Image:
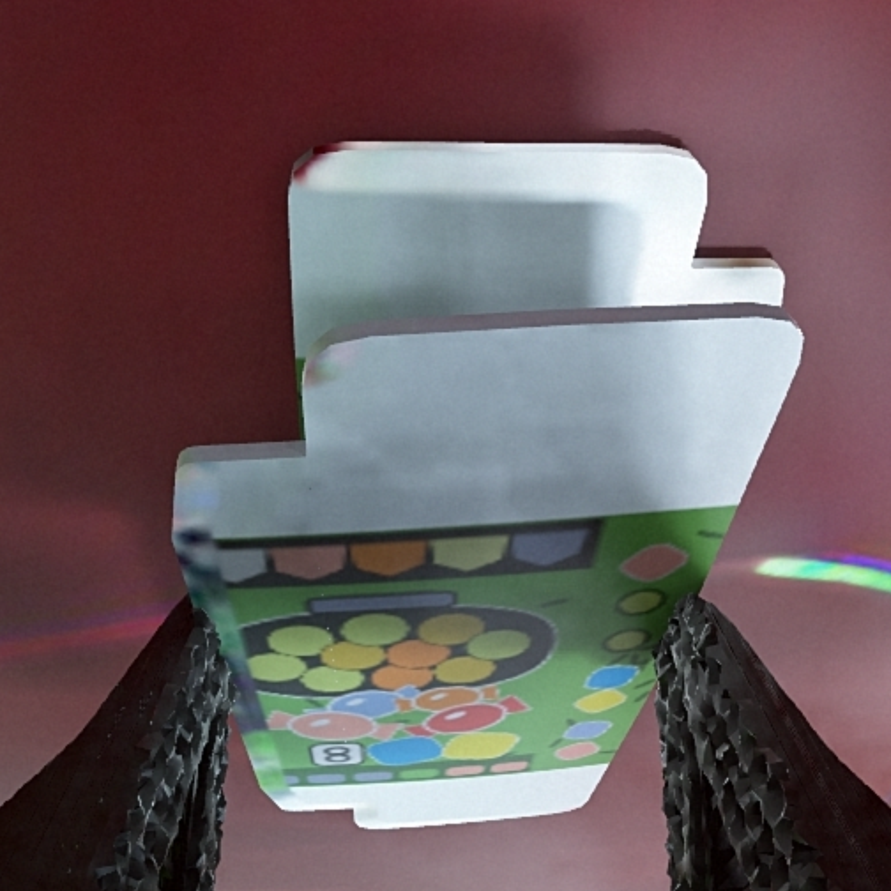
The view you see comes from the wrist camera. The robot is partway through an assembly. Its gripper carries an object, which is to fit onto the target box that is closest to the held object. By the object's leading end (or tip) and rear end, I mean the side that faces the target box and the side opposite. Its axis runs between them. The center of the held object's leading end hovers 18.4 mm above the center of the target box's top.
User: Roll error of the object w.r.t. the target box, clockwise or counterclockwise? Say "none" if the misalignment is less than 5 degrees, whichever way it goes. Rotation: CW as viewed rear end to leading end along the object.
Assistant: none
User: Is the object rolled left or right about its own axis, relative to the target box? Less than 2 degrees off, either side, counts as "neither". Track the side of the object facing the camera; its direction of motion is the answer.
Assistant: neither
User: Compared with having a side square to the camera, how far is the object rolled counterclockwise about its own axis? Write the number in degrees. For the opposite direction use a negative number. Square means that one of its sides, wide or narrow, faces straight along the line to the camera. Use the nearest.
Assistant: -6
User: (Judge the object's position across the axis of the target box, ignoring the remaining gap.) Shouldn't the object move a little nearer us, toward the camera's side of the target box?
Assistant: Yes
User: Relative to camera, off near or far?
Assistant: Far
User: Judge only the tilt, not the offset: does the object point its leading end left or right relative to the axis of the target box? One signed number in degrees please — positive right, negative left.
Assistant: +1
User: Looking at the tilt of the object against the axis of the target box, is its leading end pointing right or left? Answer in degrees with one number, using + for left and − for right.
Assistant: -1
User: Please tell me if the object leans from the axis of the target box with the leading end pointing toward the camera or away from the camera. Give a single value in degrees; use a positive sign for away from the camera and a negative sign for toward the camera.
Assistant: -4
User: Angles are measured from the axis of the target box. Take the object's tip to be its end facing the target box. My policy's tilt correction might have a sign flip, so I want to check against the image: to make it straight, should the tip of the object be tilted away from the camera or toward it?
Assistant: The tip should be tilted away from the camera.
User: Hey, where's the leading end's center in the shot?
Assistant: [449, 676]
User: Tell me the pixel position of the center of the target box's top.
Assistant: [516, 553]
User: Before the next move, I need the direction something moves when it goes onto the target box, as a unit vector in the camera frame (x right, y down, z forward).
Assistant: [-0.12, -0.61, 0.79]
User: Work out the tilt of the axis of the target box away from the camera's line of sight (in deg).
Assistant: 54 degrees
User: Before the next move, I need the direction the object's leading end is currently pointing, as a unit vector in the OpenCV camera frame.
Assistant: [-0.12, -0.66, 0.74]
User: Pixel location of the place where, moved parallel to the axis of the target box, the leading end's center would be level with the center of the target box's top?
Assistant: [435, 571]
